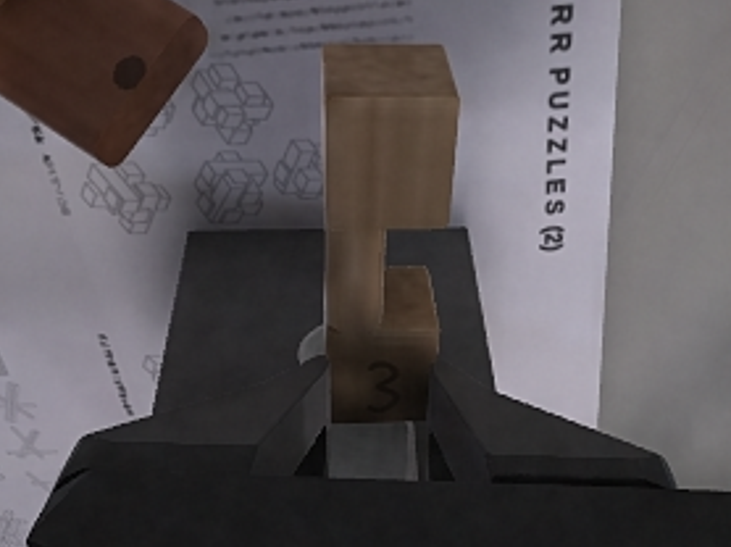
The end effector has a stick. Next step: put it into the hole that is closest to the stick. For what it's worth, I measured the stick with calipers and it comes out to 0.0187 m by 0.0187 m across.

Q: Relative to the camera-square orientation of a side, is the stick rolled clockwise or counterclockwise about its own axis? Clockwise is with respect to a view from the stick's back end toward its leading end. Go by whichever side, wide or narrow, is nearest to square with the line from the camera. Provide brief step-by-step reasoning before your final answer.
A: Across its leading end, its midline runs from x=325, y=391 to x=426, y=389
Square to the camera, that would run from x=325, y=388 to x=426, y=392
So it's rolled about 6° counterclockwise
Answer: Counterclockwise
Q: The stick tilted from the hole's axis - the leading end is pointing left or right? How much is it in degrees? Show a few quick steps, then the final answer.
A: Leading end at x=376, y=390
50 mm back along its center line: x=385, y=144
If it were straight, that would be at x=377, y=145
The difference has a component of 8.6 px right
At about 6.65 px/mm, that's 8.6 / 6.65 = 1.3 mm
Its back end leans asin(1.3 / 50) = 1° that way, so its leading end points left
Answer: Left, 1°
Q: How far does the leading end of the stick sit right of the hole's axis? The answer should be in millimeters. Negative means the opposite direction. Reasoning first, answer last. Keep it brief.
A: Leading end at x=376, y=390, hole at x=354, y=462
Gap along the axis ≈ 14.7 mm
Pushed straight in, it lands at x=376, y=446
Its miss has a component of 21.4 px right
Scale that way ≈ 5.17 px/mm
Offset = 21.4 / 5.17 = 4.1 mm
Answer: 4.1
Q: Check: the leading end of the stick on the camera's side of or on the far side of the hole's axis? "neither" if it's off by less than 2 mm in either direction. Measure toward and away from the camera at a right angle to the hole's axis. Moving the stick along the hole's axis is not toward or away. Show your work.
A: Leading end at x=376, y=390, hole at x=354, y=462
Gap along the axis ≈ 14.7 mm
Pushed straight in, it lands at x=376, y=446
Its miss has a component of 16.1 px away from the camera
Scale that way ≈ 3.74 px/mm
Offset = 16.1 / 3.74 = 4.3 mm
Answer: Far side
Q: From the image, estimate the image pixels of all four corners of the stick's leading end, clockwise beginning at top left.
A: x=324, y=359, x=421, y=356, x=432, y=424, x=327, y=427
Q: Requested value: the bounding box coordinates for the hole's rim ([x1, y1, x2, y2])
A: [297, 422, 414, 506]
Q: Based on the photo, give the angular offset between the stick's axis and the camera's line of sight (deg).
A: 48°
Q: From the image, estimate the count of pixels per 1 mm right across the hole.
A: 5.2
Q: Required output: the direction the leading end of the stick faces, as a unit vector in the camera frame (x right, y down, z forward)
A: [-0.04, 0.74, 0.67]
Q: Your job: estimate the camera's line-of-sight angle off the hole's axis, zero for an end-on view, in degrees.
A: 43°
